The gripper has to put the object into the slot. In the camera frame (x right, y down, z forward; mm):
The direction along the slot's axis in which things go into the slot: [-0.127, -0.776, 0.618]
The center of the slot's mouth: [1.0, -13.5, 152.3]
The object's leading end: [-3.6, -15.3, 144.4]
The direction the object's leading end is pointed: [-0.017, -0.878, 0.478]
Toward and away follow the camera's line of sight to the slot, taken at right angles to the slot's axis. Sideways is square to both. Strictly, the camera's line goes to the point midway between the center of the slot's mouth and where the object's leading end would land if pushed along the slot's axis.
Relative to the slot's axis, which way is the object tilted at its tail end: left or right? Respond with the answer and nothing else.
left

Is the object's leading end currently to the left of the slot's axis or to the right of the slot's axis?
left

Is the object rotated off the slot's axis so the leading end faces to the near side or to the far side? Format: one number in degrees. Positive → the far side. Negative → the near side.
-9.3

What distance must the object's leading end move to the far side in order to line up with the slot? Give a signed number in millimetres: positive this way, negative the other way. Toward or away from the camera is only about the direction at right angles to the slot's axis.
7.8
